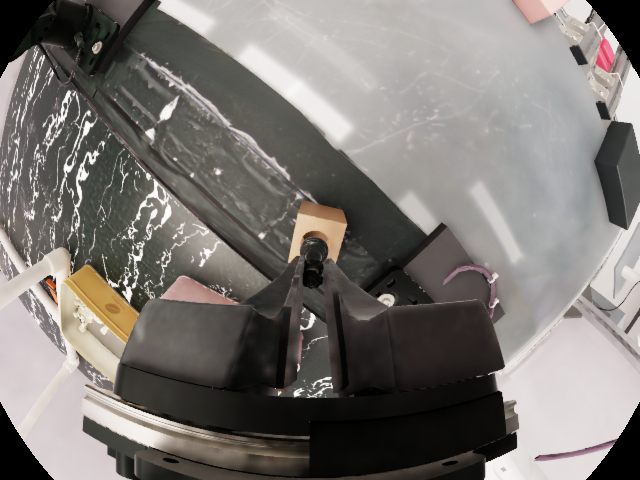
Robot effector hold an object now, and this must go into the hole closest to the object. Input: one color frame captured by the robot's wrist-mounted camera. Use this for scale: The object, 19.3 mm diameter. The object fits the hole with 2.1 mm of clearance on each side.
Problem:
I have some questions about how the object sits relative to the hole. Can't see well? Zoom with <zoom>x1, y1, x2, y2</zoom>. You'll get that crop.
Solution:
<zoom>250, 160, 390, 300</zoom>
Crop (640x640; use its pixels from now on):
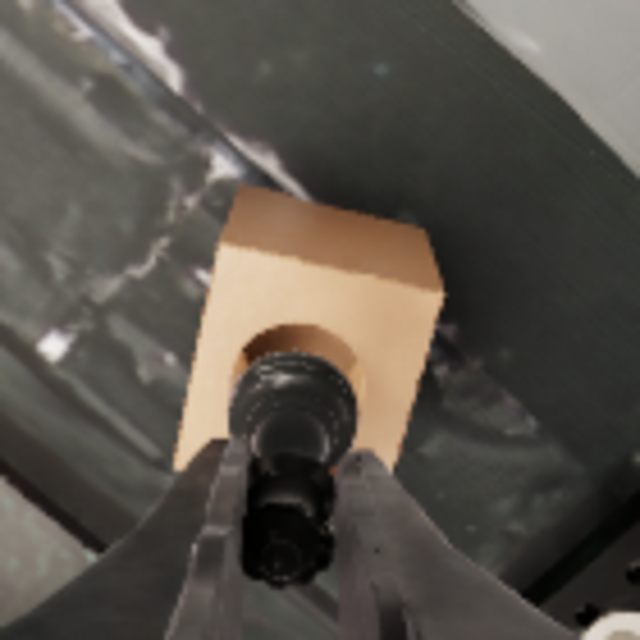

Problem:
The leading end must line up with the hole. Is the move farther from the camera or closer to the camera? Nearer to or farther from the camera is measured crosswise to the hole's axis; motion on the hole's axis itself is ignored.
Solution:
Farther

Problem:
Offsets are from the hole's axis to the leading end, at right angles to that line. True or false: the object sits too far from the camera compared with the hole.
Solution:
False

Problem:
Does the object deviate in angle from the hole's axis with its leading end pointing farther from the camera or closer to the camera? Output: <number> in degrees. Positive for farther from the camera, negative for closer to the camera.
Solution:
-3

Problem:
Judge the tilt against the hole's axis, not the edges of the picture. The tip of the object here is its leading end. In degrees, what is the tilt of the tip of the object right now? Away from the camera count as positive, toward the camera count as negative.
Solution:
-3°

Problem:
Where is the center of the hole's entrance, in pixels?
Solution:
(297, 386)

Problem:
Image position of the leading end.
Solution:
(293, 409)

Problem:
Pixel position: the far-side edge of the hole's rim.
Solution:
(292, 447)

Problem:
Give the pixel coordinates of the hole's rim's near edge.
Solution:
(302, 322)

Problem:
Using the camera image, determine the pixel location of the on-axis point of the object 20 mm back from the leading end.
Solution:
(288, 477)

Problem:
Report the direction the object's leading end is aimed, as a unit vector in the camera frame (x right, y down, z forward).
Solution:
[0.02, -0.41, 0.91]

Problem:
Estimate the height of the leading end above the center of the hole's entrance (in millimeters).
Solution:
29

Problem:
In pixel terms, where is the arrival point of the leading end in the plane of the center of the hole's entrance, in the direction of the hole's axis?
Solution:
(299, 344)

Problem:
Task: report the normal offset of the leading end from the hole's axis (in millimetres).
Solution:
8
